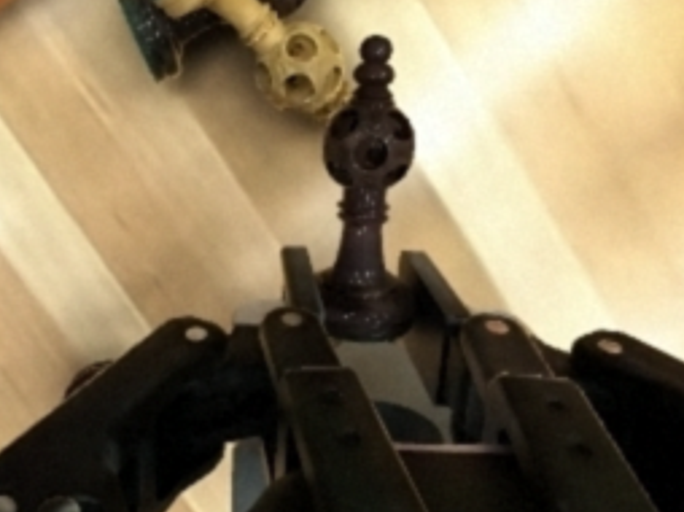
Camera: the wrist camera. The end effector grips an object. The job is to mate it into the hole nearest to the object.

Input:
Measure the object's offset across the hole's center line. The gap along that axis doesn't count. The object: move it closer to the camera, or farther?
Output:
Closer

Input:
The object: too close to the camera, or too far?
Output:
Too far

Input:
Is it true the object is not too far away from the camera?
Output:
No

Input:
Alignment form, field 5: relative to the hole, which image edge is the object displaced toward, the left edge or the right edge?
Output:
Left edge

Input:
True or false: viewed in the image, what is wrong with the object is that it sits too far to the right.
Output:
False

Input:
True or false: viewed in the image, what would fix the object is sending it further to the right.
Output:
True

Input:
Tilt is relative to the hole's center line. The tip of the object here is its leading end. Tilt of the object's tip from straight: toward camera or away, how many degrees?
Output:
Away, 3°
